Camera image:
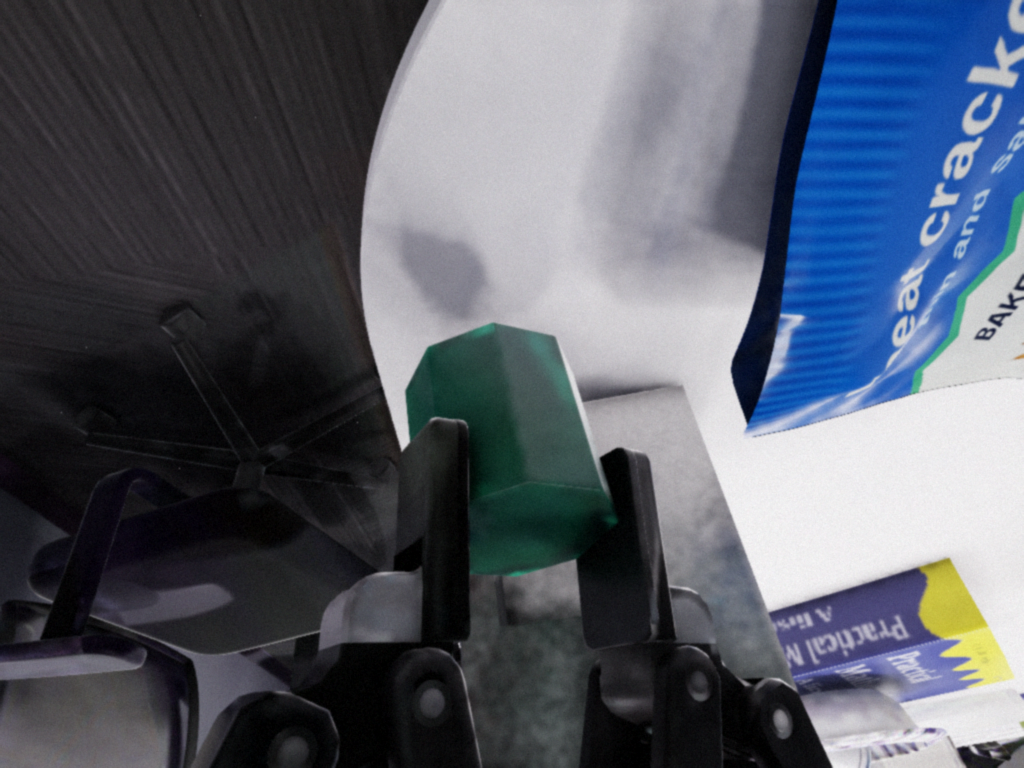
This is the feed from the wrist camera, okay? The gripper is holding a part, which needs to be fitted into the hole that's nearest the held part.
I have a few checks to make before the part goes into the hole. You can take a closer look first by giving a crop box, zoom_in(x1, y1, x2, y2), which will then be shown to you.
zoom_in(390, 328, 830, 768)
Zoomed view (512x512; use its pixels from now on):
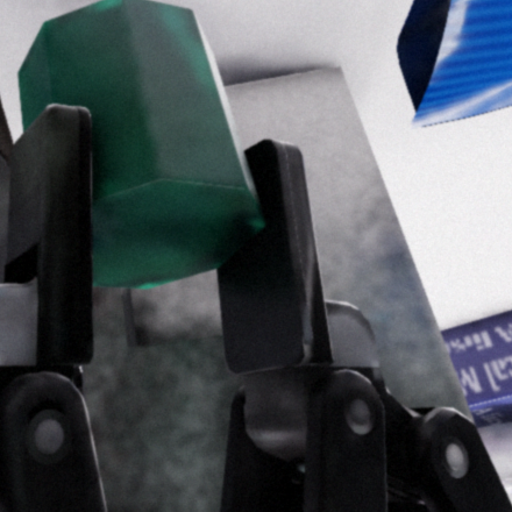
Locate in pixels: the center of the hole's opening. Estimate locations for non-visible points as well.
[198, 246]
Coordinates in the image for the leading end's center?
[164, 187]
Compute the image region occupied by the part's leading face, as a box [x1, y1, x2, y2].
[108, 95, 231, 293]
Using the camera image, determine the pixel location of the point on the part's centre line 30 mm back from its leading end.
[112, 115]
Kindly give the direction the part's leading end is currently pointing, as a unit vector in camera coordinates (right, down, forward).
[0.33, 0.55, 0.77]
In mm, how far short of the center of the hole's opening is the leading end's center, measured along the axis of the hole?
35 mm
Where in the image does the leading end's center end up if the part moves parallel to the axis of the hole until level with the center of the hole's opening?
[179, 255]
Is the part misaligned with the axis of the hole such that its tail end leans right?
No
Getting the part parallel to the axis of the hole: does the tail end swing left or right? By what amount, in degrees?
Right, 11.7 degrees
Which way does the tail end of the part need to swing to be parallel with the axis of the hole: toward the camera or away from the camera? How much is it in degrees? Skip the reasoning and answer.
Away, 0.3 degrees
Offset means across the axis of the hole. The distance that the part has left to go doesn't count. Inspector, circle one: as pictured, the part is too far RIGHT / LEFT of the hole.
Left
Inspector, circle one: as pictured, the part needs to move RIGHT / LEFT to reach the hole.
Right
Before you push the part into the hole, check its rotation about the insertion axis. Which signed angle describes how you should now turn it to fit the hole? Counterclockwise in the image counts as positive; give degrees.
-3.1°
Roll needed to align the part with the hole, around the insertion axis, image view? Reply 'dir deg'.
cw 3.1
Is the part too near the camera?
Yes
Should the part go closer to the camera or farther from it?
Farther
